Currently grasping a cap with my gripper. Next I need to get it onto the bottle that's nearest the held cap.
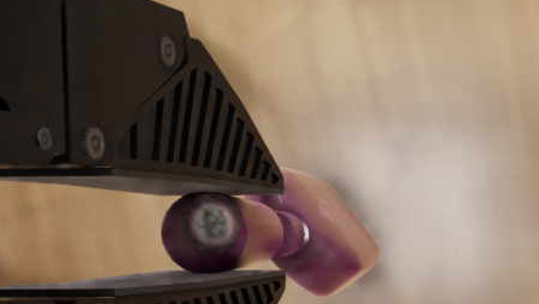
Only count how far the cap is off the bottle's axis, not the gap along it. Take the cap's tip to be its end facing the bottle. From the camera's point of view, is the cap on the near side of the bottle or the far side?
The far side.
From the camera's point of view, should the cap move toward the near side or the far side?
Toward the near side.
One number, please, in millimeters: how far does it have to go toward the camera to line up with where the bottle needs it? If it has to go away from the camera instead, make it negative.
+1.9 mm
